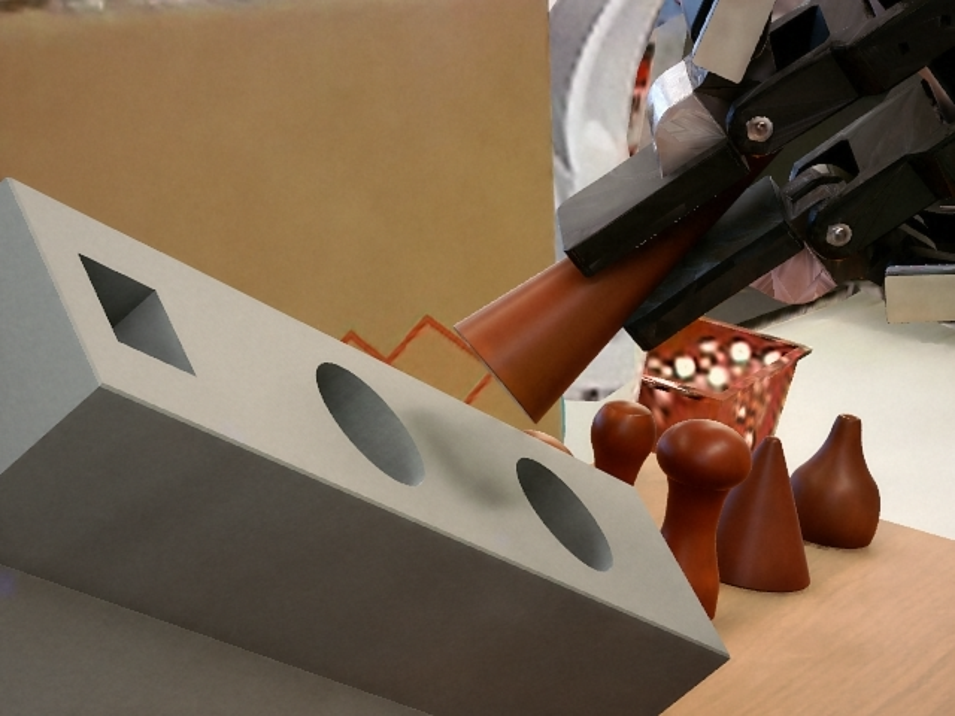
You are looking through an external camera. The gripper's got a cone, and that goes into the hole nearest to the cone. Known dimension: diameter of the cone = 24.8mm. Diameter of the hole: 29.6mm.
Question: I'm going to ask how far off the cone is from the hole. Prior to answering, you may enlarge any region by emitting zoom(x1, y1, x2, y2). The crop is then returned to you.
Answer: zoom(250, 90, 790, 630)
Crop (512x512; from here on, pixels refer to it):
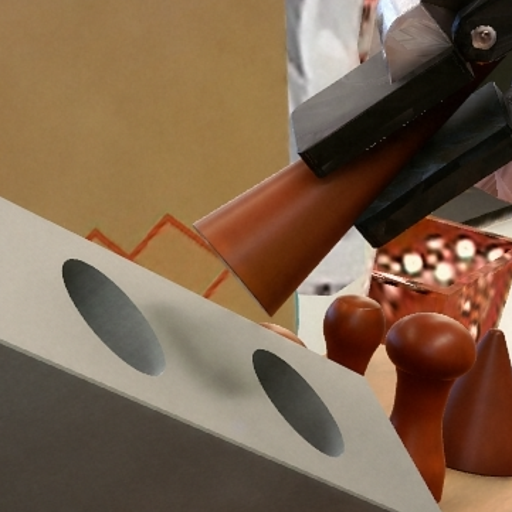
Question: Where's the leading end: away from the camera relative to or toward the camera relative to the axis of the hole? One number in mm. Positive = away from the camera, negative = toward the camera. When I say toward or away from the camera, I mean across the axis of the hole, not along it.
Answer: 17.1
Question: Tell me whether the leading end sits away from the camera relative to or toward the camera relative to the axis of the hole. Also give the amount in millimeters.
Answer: away, 17.1 mm
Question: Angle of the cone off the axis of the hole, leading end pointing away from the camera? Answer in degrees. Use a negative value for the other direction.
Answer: -18
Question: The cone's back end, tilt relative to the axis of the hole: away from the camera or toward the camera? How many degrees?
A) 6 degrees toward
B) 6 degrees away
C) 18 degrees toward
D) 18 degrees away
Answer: D
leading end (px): [231, 271]
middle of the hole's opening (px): [114, 317]
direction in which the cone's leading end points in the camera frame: [-0.77, 0.64, -0.02]
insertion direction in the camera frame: [-0.73, 0.62, 0.29]
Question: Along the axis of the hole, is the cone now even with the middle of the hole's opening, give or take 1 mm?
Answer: no
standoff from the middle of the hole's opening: 19.5 mm
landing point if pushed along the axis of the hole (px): [161, 330]
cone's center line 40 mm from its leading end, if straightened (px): [378, 147]
